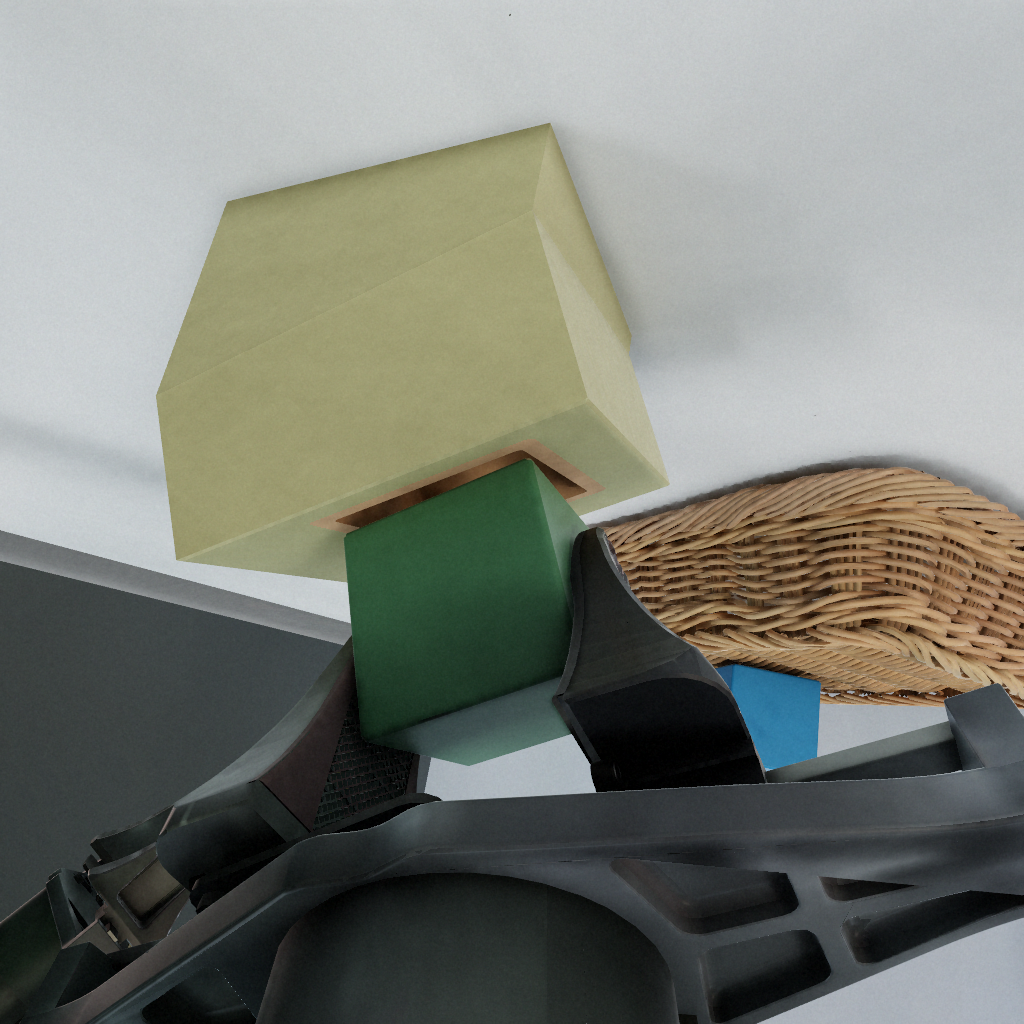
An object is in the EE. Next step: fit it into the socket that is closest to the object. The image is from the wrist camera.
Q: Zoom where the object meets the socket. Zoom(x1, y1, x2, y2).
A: zoom(180, 380, 640, 840)
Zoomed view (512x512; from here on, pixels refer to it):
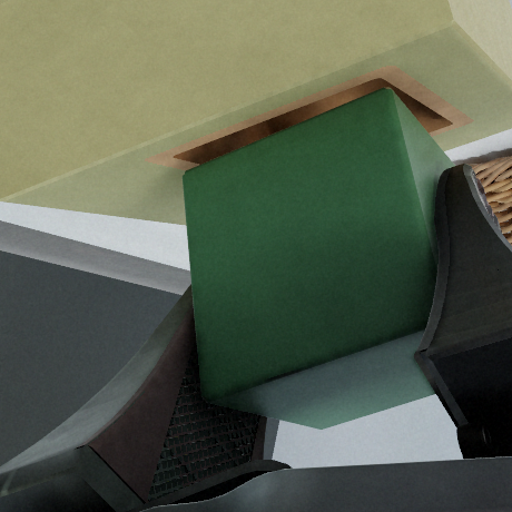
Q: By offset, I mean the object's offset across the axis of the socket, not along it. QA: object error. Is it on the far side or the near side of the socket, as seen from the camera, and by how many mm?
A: Near side, 2.3 mm
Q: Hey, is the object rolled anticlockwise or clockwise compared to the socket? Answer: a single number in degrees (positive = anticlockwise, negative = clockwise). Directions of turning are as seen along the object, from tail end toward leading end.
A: -3
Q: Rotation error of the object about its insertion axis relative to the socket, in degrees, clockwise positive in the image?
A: +3
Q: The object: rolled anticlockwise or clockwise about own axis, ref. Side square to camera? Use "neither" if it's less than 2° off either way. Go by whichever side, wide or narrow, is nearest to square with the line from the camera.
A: Anticlockwise
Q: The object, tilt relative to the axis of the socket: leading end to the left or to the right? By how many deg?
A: Right, 1°
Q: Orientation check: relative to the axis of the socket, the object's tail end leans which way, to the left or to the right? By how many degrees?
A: Left, 1°
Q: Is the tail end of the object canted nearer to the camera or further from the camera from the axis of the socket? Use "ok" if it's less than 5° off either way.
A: Nearer
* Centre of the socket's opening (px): (323, 139)
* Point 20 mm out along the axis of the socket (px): (342, 220)
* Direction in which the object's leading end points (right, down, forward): [-0.20, -0.84, 0.49]
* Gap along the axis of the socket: 8.8 mm
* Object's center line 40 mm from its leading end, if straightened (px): (373, 344)
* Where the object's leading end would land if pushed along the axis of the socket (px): (323, 136)
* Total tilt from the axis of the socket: 14°
